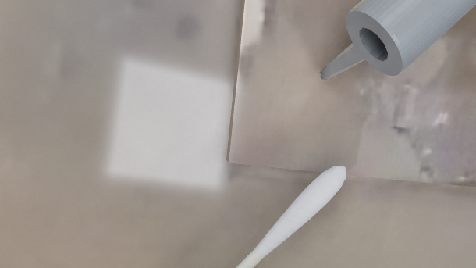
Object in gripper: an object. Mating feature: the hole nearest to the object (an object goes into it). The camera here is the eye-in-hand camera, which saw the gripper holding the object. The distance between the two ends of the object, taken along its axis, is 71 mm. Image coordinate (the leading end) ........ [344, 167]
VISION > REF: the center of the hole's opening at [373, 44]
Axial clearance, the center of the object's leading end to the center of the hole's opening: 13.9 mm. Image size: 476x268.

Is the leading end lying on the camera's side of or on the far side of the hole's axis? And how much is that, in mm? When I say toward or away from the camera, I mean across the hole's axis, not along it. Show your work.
Leading end at [344, 167], hole at [373, 44]
Gap along the axis ≈ 13.9 mm
Pushed straight in, it lands at [396, 118]
Its miss has a component of 31.6 px away from the camera
Scale that way ≈ 2.31 px/mm
Offset = 31.6 / 2.31 = 13.7 mm
Final answer: far side, 13.7 mm
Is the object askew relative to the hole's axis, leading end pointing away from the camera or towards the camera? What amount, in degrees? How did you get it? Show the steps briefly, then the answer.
If it were straight, the object would be seen about 79° from end-on
It's seen about 75° from end-on
Its back end leans 79 - 75 = 4° towards the camera, so its leading end points away from the camera
Final answer: away, 4 degrees
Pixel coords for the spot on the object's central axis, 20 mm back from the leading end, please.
[268, 243]
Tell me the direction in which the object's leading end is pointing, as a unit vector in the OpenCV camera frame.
[0.70, -0.69, 0.15]
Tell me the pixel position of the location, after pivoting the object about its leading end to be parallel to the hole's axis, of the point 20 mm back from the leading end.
[265, 240]
